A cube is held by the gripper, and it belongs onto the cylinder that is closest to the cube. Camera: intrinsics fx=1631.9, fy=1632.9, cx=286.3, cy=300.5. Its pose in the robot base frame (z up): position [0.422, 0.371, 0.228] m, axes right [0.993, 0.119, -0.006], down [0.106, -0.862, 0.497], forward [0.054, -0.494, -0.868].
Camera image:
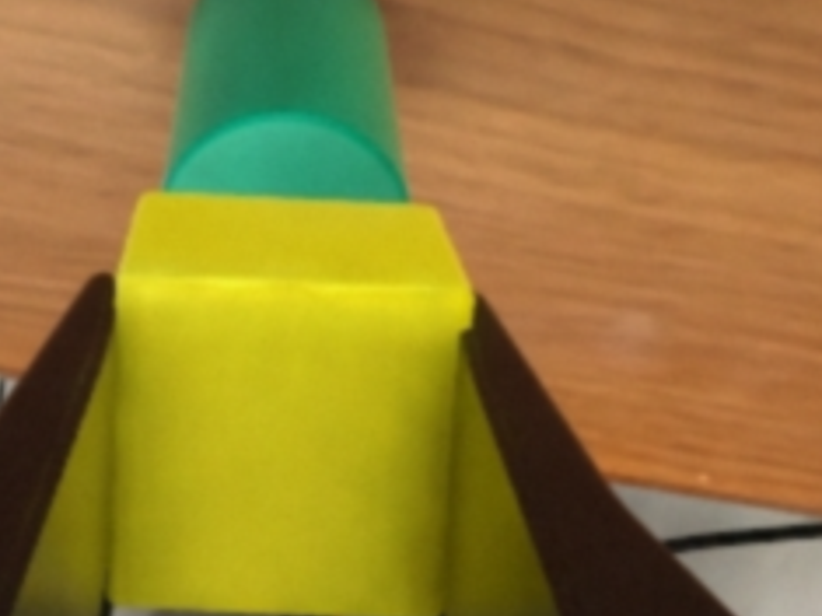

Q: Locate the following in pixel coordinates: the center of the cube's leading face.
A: (280, 343)
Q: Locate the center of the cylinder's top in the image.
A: (285, 231)
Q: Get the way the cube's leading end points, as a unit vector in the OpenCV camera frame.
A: [0.00, -0.30, 0.95]
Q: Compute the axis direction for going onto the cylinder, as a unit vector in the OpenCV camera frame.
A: [0.01, -0.50, 0.87]
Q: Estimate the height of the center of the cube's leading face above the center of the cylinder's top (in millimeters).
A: 28.7
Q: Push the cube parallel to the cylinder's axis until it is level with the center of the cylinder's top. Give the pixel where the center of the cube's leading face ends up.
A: (282, 212)
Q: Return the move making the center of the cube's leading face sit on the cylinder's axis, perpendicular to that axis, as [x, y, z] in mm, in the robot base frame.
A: [0.6, -2.4, 0.0]
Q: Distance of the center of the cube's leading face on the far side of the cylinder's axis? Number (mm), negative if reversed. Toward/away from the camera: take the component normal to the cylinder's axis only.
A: -2.4
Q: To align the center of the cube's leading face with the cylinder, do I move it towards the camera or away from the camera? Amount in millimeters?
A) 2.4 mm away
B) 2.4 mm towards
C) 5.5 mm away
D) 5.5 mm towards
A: A
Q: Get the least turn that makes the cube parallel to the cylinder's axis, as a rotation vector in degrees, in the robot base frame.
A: [12, 1, 0]
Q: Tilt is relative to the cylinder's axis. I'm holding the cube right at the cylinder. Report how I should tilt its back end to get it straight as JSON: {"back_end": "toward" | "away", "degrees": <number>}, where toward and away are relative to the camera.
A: {"back_end": "away", "degrees": 12}
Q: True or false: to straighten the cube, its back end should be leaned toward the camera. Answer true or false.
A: false
